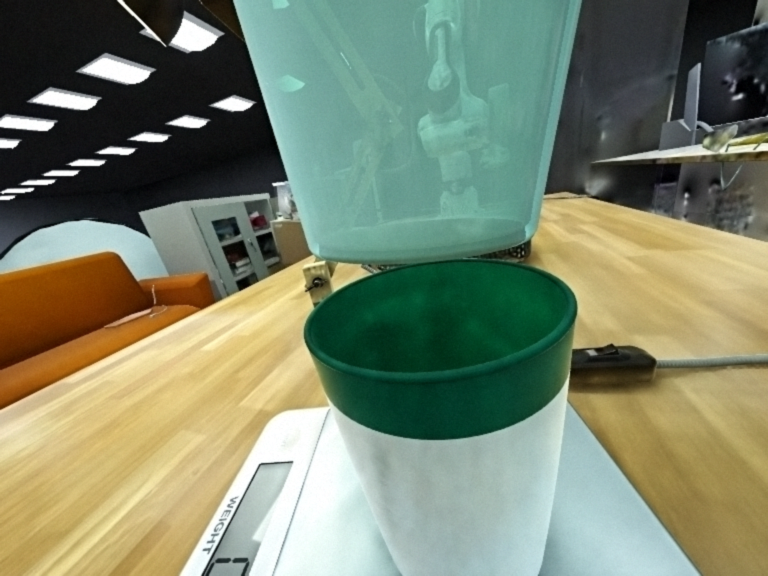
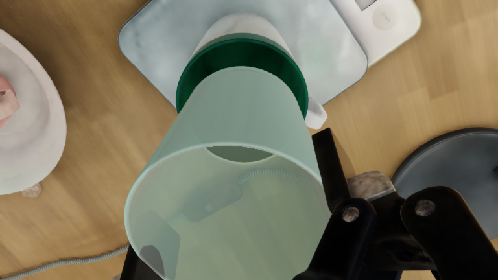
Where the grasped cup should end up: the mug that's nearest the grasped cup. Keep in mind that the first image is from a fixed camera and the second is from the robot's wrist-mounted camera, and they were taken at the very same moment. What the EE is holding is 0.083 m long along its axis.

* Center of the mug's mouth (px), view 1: x=426, y=294
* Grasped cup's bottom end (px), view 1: x=416, y=240
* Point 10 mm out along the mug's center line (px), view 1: x=421, y=263
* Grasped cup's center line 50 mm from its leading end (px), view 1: x=403, y=16
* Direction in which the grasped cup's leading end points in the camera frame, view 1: [0.10, 0.94, 0.32]
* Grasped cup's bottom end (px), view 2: x=243, y=117
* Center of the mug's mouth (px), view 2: x=242, y=105
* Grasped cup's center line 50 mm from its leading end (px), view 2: x=237, y=176
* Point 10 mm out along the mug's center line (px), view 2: x=242, y=112
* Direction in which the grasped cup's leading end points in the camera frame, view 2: [0.03, -0.54, 0.84]
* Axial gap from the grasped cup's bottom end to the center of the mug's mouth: 16.9 mm
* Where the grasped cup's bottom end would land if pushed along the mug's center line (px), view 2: x=243, y=104
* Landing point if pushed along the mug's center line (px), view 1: x=424, y=294

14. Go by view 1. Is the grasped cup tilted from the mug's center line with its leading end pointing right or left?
Left

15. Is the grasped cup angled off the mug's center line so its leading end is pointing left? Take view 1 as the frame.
Yes

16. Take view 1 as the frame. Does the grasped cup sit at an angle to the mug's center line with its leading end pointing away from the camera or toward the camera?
Toward

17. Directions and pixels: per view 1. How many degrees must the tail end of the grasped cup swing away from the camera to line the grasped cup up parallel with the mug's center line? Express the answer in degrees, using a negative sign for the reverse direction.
-2
